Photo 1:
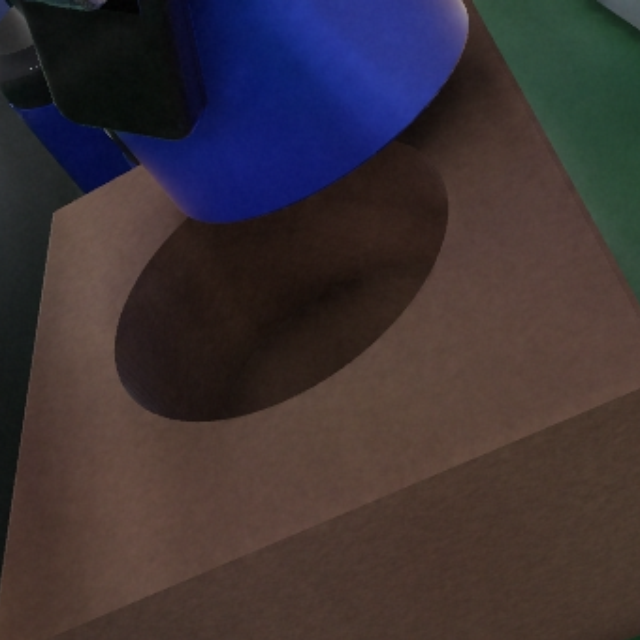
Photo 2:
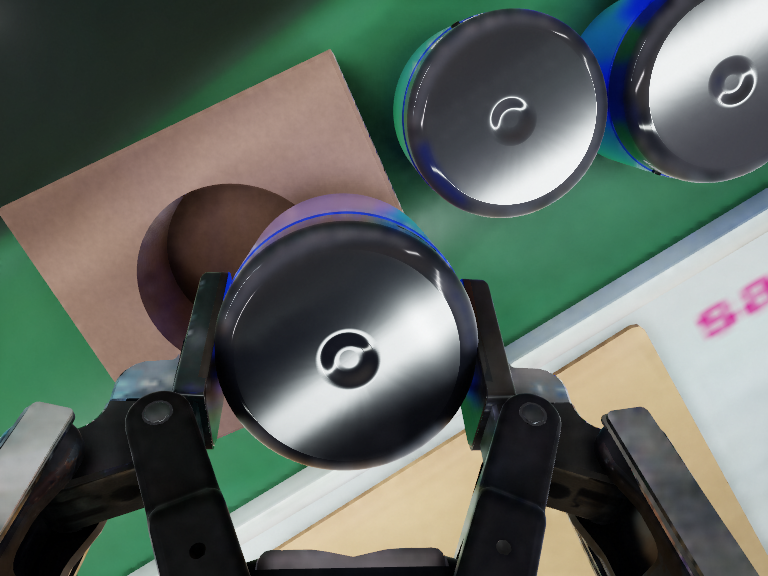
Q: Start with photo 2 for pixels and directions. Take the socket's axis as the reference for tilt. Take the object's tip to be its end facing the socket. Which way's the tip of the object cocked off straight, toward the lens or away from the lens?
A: Away
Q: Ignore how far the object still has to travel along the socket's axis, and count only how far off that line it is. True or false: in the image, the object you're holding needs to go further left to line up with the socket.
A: True
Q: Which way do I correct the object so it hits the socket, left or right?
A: left
